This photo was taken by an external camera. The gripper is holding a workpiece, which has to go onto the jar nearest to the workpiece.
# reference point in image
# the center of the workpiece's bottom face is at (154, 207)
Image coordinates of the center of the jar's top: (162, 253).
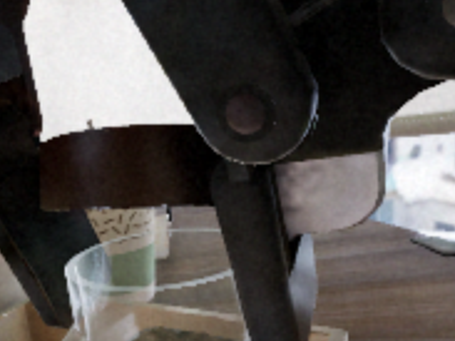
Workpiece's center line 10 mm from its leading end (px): (152, 157)
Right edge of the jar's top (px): (259, 241)
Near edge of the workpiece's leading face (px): (156, 206)
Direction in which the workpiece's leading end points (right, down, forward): [0.02, 1.00, 0.03]
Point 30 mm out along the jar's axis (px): (143, 96)
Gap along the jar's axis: 8.8 mm
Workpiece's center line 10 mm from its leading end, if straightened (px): (148, 157)
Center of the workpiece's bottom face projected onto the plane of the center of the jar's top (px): (159, 249)
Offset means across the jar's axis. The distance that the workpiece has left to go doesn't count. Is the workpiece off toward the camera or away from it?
away
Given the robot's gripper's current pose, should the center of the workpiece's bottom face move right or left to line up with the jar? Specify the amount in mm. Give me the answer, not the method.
Right, 0.5 mm
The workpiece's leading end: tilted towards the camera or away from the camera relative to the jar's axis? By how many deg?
Towards, 11°
